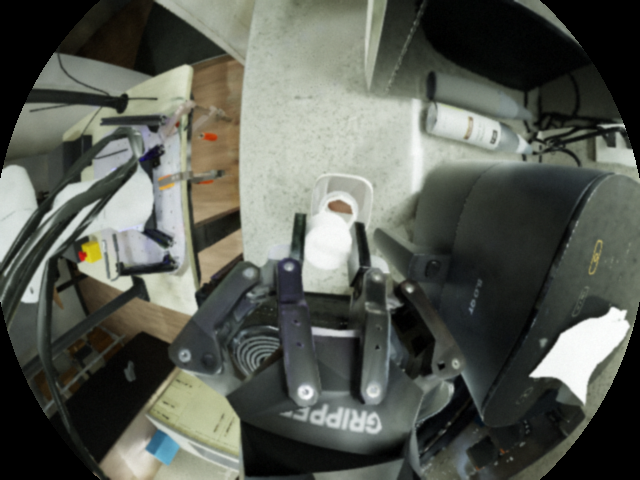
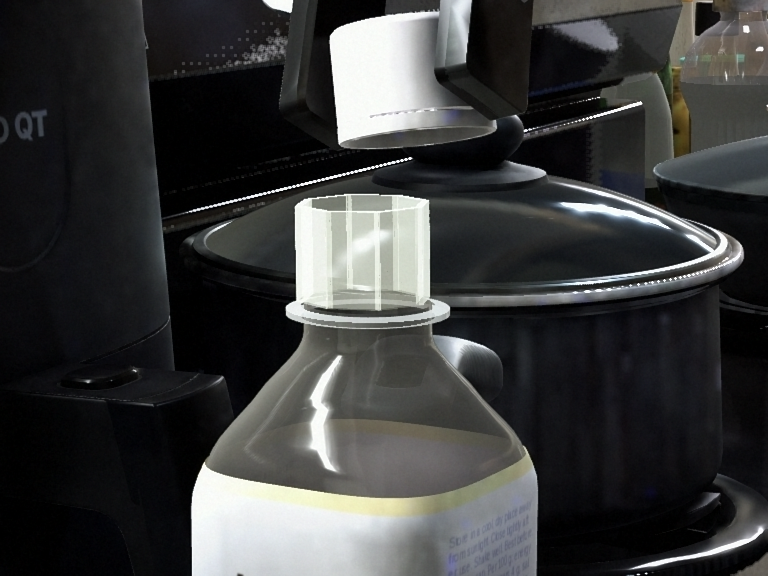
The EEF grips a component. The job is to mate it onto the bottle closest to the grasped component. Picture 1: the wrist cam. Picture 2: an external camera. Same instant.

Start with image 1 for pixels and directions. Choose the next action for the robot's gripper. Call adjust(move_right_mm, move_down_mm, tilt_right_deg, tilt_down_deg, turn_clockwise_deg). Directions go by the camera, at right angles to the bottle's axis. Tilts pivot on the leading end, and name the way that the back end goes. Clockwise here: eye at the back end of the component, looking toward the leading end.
adjust(7.2, -11.0, -10, -8, 0)
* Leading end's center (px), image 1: (326, 233)
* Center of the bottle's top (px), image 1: (338, 215)
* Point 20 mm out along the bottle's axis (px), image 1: (336, 221)
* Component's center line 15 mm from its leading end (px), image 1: (327, 243)
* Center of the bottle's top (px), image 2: (362, 202)
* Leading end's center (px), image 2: (418, 139)
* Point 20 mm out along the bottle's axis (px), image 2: (360, 98)
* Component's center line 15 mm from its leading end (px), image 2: (409, 63)
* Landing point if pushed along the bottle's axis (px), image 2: (419, 196)
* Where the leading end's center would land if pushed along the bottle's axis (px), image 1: (328, 229)
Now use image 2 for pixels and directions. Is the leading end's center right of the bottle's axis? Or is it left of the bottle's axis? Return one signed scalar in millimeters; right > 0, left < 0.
11.1
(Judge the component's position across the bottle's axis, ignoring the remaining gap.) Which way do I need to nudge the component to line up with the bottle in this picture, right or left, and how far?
Left, 11.1 mm
